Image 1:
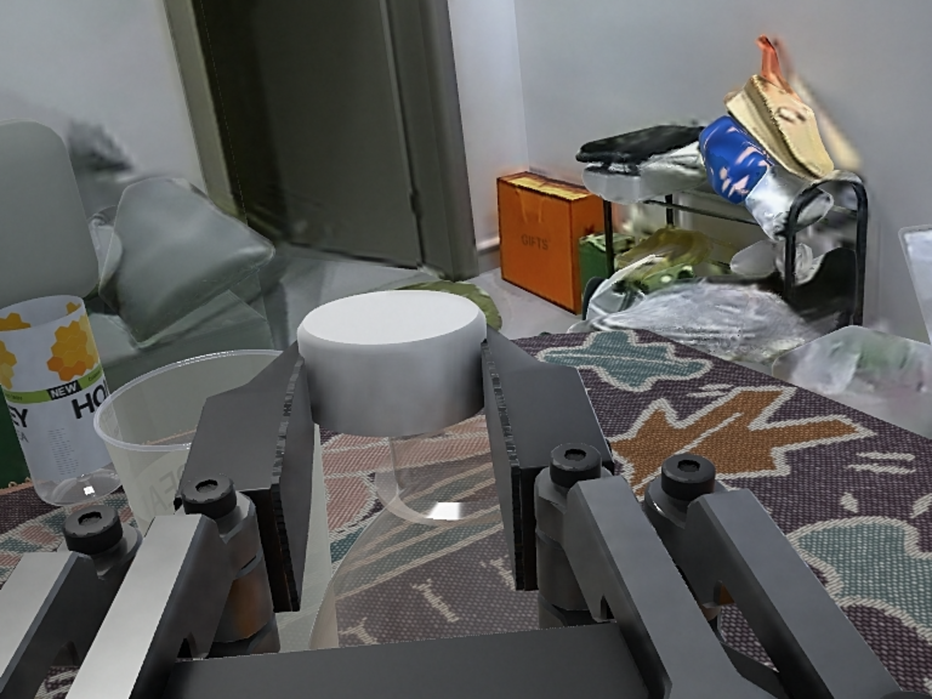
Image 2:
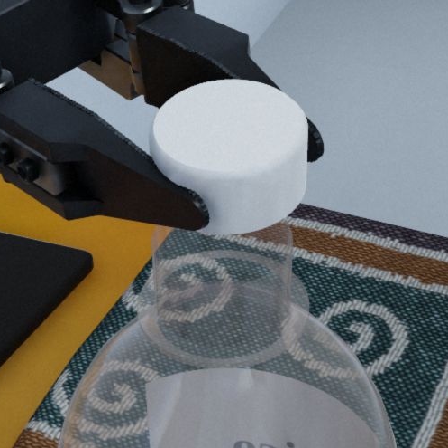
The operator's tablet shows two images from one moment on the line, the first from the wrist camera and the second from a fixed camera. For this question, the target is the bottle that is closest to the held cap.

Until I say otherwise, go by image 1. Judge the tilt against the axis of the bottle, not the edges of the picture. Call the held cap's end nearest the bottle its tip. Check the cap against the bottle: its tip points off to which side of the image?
Left
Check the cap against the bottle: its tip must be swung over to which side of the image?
Right
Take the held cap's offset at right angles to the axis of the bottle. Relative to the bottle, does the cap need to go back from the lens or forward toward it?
Back from the lens, 9.5 mm.
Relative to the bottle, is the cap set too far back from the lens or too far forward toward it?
Too far forward toward the lens, 9.5 mm.
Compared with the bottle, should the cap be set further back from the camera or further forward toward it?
Further back
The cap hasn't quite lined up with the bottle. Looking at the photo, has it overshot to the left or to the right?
It has overshot to the left.
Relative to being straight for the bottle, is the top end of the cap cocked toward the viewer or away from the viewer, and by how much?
Away from the viewer, 3°
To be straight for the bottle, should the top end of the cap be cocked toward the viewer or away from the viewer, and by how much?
Toward the viewer, 3°
